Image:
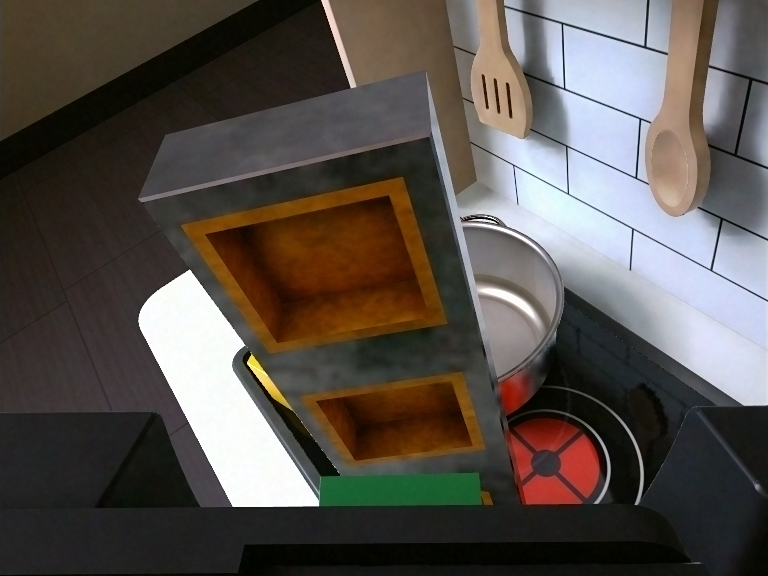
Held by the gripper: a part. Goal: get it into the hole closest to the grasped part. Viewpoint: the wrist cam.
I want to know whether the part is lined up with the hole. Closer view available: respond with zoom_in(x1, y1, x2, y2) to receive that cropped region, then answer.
zoom_in(230, 230, 550, 550)
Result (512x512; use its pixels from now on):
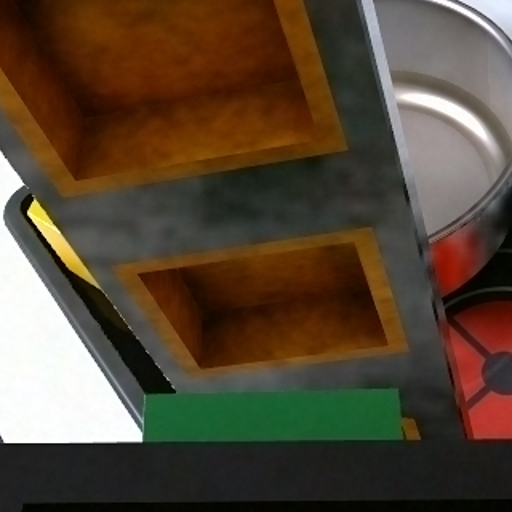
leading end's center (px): [273, 426]
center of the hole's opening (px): [269, 311]
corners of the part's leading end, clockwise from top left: [144, 394], [398, 388], [381, 453], [171, 458]
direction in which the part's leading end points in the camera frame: [-0.01, -0.82, 0.57]
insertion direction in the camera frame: [0.00, -0.74, 0.67]
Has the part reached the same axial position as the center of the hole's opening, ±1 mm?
no
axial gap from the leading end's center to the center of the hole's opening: 27 mm
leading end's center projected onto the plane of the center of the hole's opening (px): [270, 286]
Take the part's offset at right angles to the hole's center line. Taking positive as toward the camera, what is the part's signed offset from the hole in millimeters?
+9 mm
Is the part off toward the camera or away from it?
toward
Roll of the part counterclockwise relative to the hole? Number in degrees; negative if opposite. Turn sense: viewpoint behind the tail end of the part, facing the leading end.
-12
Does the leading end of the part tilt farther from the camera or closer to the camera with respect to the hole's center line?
closer
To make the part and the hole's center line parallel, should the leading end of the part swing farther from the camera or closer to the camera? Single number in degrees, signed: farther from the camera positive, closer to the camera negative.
+7
